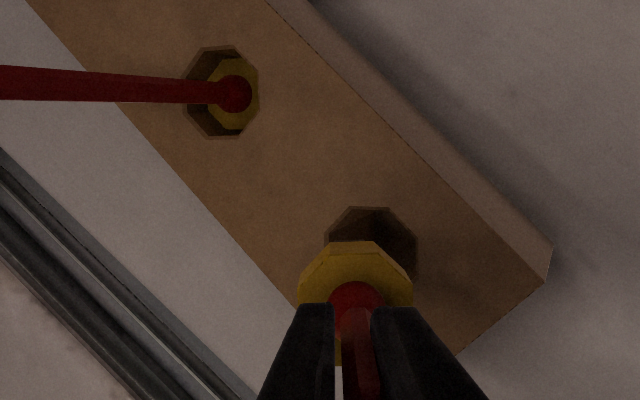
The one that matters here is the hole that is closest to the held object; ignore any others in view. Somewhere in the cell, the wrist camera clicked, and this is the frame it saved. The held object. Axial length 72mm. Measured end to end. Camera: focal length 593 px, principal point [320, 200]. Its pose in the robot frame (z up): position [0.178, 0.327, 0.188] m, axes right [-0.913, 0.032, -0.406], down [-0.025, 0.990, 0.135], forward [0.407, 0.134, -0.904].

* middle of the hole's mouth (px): [369, 255]
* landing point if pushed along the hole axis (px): [376, 256]

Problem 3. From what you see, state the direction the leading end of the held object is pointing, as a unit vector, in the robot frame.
[0.39, 0.04, -0.92]

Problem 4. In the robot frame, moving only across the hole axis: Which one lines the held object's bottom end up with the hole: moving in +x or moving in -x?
+x

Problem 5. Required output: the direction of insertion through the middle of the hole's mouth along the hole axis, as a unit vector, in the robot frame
[0.00, 0.00, -1.00]
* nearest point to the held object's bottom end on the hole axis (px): [343, 273]

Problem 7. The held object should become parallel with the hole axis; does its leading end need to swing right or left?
right

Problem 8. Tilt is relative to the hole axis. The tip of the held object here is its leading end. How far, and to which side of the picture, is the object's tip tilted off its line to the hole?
22.9° to the left

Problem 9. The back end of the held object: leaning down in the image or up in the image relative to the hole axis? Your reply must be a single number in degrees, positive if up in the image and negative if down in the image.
2.9

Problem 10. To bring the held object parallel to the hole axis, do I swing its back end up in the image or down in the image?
down
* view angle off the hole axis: 23.4°
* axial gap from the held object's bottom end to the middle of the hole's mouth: 18.6 mm
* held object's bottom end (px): [350, 273]
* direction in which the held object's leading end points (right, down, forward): [0.02, -0.10, 1.00]

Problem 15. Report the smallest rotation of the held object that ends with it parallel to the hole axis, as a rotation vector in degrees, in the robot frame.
[-2, 23, 0]
